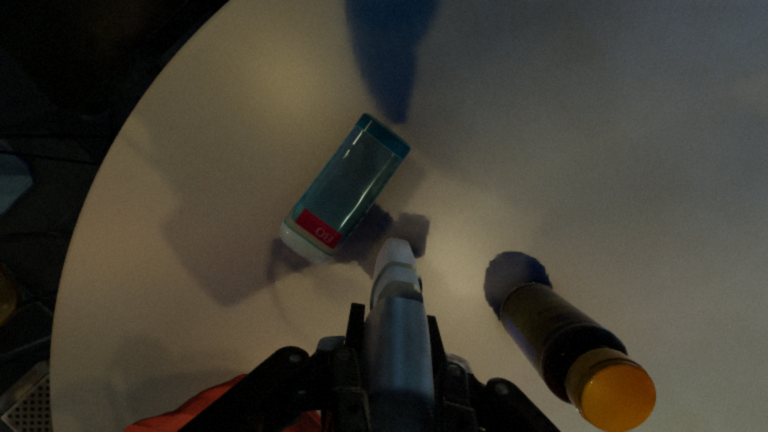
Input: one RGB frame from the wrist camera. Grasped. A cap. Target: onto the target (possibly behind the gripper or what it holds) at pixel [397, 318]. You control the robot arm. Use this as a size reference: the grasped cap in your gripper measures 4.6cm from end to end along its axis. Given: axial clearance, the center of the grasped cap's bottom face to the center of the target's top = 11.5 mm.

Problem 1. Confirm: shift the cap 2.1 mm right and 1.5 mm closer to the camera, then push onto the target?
No. Swing the cap's back end 3.1° right and 22.5° closer to the camera, pivoting on its leading end. Then make that move, and slide it straight on.

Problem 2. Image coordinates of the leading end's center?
(393, 331)

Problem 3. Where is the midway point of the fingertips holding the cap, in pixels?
(390, 324)

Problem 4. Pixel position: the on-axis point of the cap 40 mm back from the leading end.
(392, 415)

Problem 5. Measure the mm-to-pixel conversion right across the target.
1.9

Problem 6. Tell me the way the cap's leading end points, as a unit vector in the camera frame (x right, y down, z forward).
[0.04, -0.50, 0.86]

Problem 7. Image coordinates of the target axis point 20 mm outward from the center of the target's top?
(398, 337)

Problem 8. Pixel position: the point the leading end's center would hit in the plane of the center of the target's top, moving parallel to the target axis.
(393, 321)

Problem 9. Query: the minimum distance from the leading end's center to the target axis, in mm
2.5 mm
